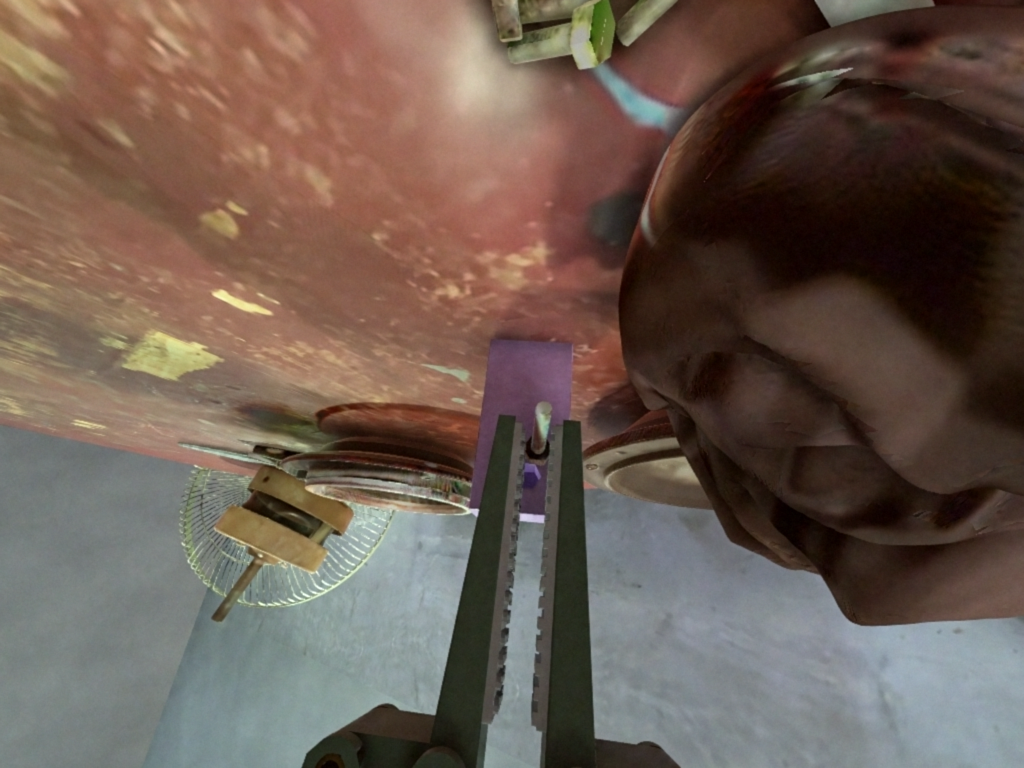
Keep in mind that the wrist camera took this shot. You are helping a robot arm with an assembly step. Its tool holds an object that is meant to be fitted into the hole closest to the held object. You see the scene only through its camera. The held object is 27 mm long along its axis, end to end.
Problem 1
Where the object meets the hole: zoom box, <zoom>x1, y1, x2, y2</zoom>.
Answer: <zoom>480, 400, 630, 550</zoom>
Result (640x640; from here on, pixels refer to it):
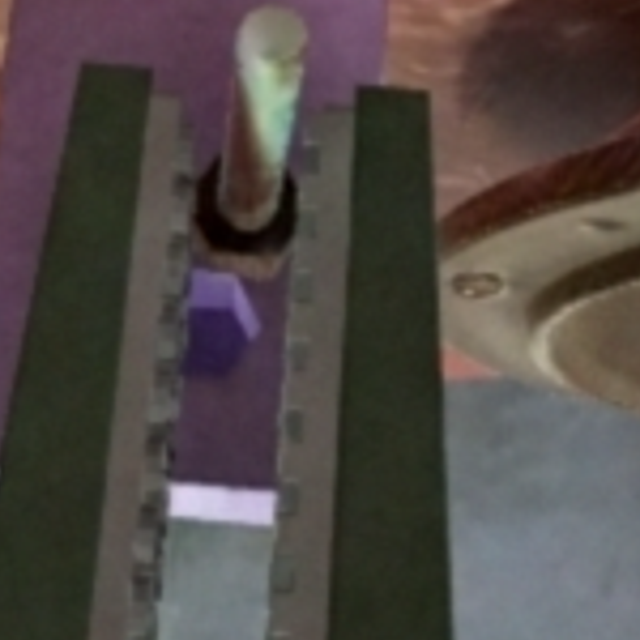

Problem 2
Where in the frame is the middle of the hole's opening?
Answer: [199, 322]

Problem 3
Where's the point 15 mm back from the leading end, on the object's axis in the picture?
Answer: [252, 127]

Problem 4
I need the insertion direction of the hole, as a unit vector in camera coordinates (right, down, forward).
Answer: [0.06, 0.41, 0.91]

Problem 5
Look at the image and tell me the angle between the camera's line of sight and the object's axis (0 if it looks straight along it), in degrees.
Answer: 25

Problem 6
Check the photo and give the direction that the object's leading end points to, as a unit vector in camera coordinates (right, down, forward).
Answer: [0.01, 0.57, 0.82]

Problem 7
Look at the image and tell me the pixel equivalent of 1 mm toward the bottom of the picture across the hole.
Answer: 11.8

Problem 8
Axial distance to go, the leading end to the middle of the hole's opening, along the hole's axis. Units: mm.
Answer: Unclear when looking along the axis: probably 20 to 36 mm. A side view would settle it.

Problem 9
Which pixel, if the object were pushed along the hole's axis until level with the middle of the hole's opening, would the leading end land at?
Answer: [245, 304]

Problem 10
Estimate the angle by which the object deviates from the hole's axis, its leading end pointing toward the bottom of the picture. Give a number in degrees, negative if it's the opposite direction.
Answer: 10

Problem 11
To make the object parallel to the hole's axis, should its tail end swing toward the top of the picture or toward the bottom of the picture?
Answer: Down

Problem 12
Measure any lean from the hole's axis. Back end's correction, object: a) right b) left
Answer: b

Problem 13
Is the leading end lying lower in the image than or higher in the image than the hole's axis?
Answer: Higher

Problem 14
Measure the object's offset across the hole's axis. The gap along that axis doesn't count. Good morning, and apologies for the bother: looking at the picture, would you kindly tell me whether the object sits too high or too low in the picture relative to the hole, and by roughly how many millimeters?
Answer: Too high, by 1.5 mm
